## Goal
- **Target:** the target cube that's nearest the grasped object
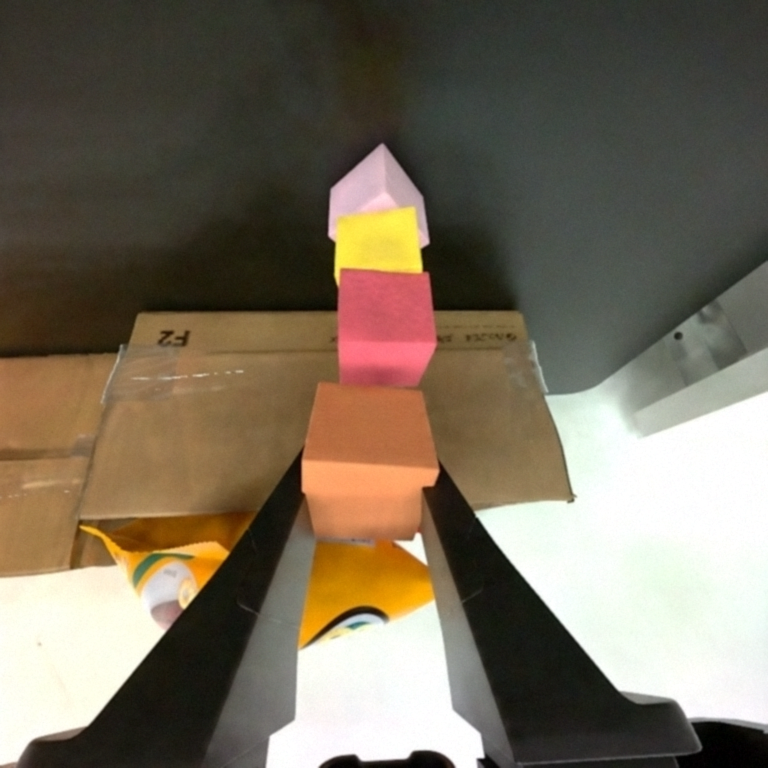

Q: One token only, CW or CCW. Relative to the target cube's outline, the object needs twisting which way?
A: CCW
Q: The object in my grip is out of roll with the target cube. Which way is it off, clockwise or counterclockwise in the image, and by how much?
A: Clockwise, by 3.3°.
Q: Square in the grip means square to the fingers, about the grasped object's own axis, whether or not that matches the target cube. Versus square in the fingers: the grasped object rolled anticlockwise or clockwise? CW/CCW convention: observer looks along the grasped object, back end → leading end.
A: Clockwise
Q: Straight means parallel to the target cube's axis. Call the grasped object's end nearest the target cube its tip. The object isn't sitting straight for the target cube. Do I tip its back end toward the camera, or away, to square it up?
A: Away
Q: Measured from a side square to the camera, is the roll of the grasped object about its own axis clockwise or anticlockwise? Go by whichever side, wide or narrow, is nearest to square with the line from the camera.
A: Clockwise
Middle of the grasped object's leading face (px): (365,422)
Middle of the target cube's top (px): (383,368)
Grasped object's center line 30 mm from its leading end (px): (365,492)
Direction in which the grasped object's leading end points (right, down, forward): [-0.04, -0.58, 0.81]
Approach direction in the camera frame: [-0.04, -0.91, 0.42]
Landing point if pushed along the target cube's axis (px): (365,368)
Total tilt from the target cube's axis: 29.7 degrees
